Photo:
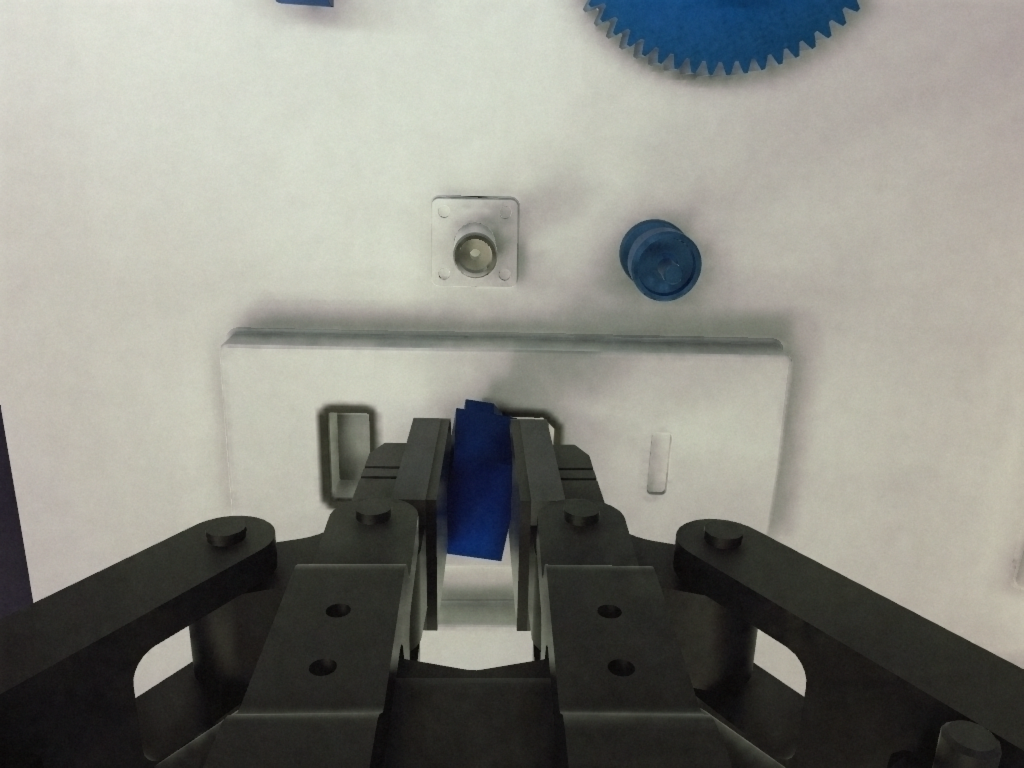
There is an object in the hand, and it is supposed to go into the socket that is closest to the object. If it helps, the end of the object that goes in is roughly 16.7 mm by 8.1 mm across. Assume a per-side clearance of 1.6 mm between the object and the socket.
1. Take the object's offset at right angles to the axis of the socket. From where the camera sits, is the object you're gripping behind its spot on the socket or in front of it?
In front

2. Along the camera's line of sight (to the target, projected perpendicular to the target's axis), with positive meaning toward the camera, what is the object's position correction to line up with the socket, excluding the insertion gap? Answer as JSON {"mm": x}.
{"mm": -7.5}

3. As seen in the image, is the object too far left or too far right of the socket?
Too far left

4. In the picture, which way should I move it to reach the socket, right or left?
right

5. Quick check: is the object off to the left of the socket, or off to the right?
It's off to the left.

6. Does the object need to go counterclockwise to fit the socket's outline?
Yes

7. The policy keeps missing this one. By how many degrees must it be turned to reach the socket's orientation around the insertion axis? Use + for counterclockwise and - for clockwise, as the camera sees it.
9°

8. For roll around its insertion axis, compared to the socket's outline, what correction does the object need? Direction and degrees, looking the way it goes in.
Counterclockwise 9°

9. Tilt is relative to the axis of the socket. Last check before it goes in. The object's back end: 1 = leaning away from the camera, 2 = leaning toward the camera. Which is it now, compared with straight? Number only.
1

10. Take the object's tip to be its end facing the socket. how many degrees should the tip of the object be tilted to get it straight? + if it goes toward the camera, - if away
-9°

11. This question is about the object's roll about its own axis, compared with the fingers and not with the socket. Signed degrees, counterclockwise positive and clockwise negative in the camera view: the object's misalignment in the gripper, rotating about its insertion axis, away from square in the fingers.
-9°

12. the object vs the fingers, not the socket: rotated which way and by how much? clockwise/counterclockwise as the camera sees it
clockwise, 9°
